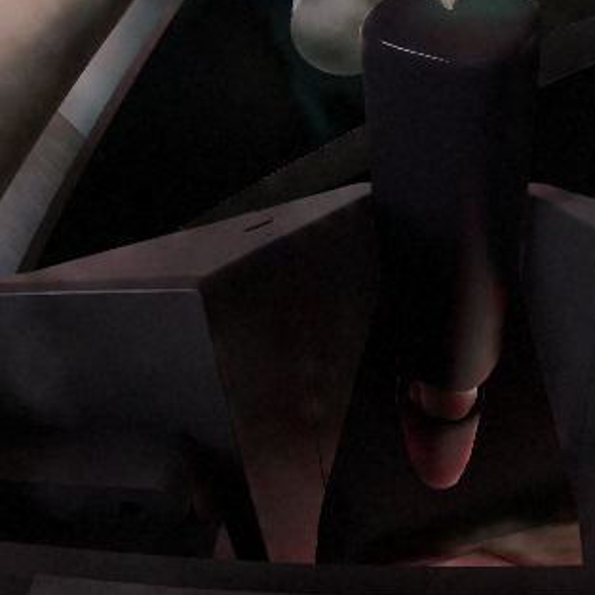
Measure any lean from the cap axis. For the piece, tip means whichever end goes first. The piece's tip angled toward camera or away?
away

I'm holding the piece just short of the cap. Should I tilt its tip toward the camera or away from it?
Toward the camera.

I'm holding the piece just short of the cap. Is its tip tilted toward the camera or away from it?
Away from the camera.

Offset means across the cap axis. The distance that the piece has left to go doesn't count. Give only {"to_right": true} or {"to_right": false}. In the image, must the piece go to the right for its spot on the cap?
{"to_right": false}

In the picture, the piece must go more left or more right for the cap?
More left

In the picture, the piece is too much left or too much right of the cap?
Too much right

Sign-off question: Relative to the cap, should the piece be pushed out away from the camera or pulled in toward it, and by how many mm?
Out away from the camera, 3.1 mm

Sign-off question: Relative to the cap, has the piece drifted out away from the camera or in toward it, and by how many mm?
In toward the camera, 3.1 mm

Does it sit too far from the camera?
No.
